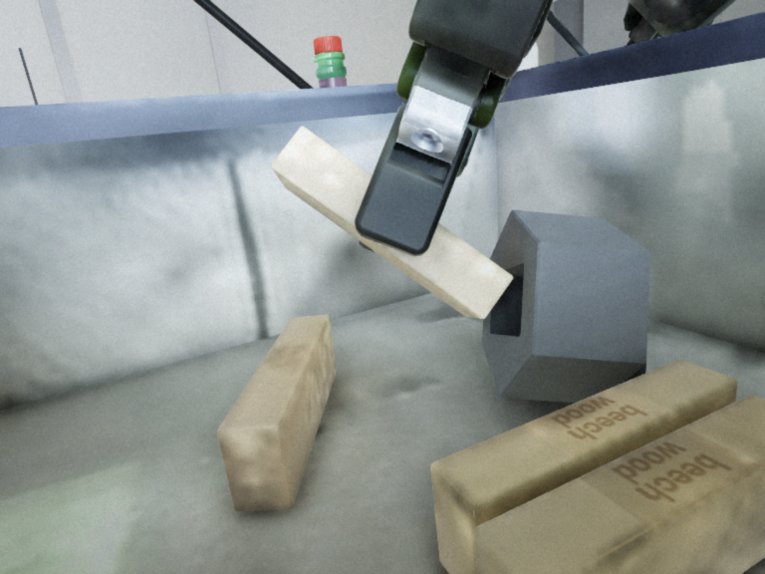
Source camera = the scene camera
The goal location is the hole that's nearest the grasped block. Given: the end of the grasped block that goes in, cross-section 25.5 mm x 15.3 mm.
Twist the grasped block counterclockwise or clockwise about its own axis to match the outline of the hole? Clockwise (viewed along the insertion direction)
counterclockwise
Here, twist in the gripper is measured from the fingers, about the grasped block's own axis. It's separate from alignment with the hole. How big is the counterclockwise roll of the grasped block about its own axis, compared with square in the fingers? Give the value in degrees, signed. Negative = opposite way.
+1
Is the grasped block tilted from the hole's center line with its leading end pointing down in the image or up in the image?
down
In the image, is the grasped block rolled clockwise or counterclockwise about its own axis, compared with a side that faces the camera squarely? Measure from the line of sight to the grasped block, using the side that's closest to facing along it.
counterclockwise
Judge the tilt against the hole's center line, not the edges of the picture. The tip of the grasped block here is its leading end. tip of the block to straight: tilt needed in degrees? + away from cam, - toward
+2°
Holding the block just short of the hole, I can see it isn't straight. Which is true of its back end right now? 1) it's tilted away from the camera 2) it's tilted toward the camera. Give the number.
1
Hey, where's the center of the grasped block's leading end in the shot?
(488, 299)
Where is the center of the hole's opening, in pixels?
(505, 302)
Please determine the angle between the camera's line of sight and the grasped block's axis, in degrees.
79
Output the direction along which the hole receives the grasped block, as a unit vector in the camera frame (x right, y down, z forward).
[1.00, 0.08, 0.04]
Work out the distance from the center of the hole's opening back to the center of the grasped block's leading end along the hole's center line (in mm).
5
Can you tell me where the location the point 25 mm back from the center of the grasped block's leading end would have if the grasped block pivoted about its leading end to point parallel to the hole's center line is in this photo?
(408, 292)
